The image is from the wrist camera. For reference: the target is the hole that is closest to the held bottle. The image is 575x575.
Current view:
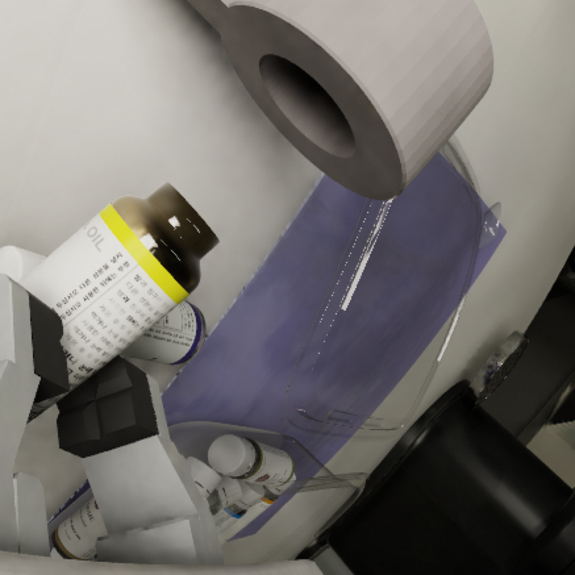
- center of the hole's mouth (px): (305, 107)
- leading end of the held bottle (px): (192, 211)
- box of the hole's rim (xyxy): [259, 54, 355, 157]
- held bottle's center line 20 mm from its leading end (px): (115, 278)
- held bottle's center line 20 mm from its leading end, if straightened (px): (114, 279)
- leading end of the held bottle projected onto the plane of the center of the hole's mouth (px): (303, 109)
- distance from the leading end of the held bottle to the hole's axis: 1.9 mm
